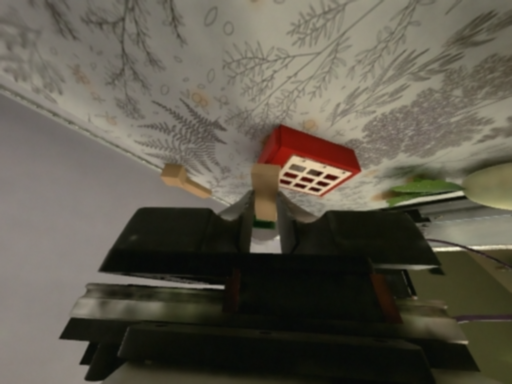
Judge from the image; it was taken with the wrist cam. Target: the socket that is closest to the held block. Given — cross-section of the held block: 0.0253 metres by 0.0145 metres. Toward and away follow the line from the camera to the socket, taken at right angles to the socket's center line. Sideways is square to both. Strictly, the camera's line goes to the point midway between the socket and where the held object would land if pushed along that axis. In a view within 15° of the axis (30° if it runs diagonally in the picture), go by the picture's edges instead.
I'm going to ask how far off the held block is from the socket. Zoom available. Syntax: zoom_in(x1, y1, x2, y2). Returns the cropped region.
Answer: zoom_in(220, 140, 320, 240)
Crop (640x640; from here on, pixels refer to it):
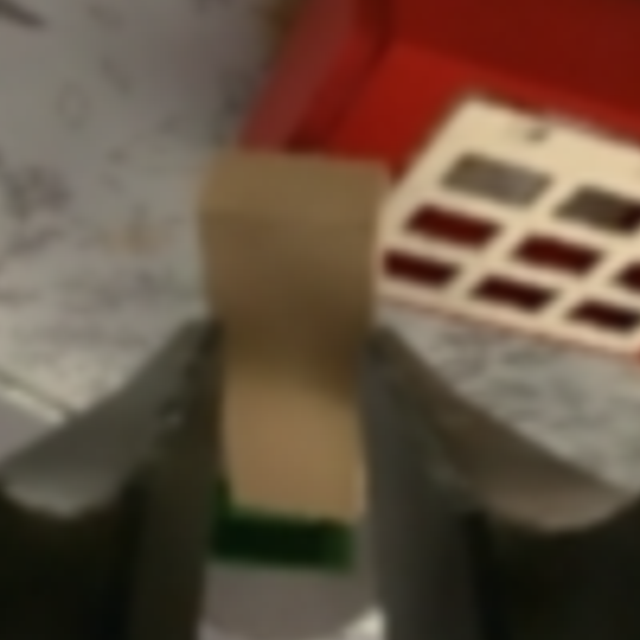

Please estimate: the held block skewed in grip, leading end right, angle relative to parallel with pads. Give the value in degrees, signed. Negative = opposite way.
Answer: 0.8
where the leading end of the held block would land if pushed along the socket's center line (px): (277, 540)
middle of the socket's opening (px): (279, 521)

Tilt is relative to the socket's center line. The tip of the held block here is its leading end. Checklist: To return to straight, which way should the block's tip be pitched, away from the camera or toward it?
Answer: The tip should be pitched 8.6° away from the camera.

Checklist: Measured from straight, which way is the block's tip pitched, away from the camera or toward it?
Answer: The tip is pitched 8.6° toward the camera.
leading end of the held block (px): (300, 483)

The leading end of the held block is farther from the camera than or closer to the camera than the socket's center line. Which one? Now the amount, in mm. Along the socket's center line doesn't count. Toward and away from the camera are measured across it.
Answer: 4.6 mm closer
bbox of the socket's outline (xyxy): [212, 478, 343, 566]

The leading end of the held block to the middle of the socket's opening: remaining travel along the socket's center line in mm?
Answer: Can't tell exactly from this far: probably 34 to 58 mm. A closer look would help.

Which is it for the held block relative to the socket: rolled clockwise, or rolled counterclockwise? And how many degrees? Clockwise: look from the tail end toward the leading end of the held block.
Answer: 10.2° clockwise

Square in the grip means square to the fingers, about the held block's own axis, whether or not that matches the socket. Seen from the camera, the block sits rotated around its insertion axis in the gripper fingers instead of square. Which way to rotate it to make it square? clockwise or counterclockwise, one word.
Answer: counterclockwise

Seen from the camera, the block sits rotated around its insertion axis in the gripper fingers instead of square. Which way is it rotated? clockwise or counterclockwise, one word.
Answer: clockwise

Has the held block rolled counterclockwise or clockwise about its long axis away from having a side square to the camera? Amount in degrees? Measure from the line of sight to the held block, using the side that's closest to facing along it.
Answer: 11.0° clockwise
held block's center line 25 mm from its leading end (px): (298, 405)

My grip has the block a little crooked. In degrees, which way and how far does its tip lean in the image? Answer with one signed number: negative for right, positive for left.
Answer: -12.8°

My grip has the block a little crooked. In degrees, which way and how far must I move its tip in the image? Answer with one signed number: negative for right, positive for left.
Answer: 12.8°
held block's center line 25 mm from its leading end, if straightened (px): (321, 432)
